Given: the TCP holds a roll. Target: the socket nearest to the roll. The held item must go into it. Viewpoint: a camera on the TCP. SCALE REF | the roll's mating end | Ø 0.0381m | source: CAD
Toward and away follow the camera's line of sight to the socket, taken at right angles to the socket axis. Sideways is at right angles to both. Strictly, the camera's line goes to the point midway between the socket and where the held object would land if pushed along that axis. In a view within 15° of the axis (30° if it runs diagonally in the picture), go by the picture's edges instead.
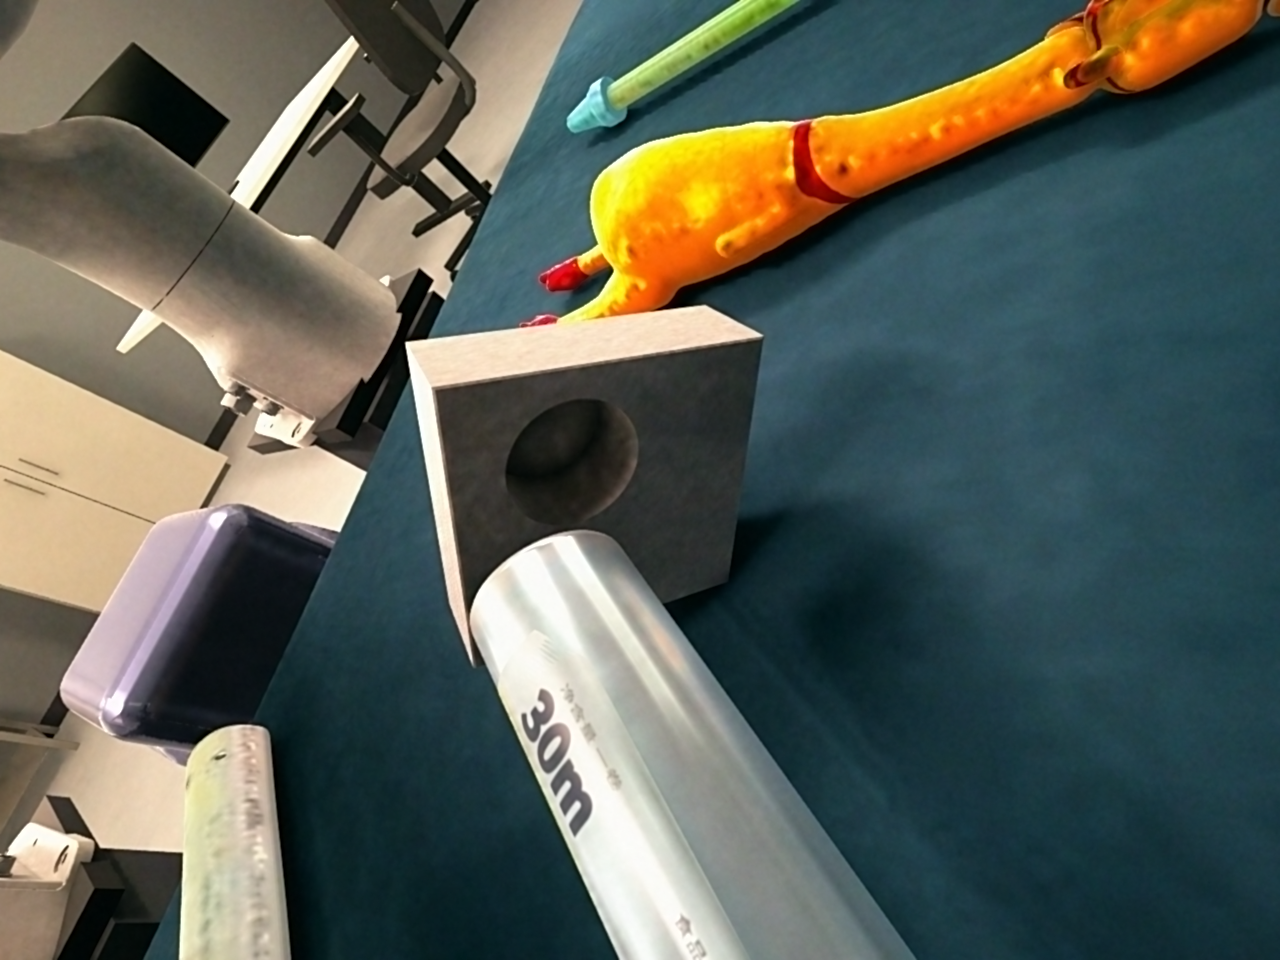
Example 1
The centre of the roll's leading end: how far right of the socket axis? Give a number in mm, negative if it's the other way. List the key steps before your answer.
Leading end at (546, 586), socket at (574, 465)
Gap along the axis ≈ 32.0 mm
Pushed straight in, it lands at (504, 512)
Its miss has a component of 84.8 px left
Scale that way ≈ 3.75 px/mm
Offset = 84.8 / 3.75 = 22.6 mm
Final answer: -22.6
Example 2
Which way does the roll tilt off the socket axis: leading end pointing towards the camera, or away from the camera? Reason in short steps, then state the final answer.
If it were straight, the roll would be seen about 45° from end-on
It's seen about 57° from end-on
Its rear end leans 57 - 45 = 12° away from the camera, so its leading end points towards the camera
Final answer: towards
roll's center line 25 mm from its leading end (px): (598, 675)
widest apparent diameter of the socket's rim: 143 px
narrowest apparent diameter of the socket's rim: 114 px
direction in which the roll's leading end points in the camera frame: [-0.51, -0.63, 0.59]
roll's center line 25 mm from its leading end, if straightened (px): (590, 663)
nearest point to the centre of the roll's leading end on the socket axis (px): (627, 529)
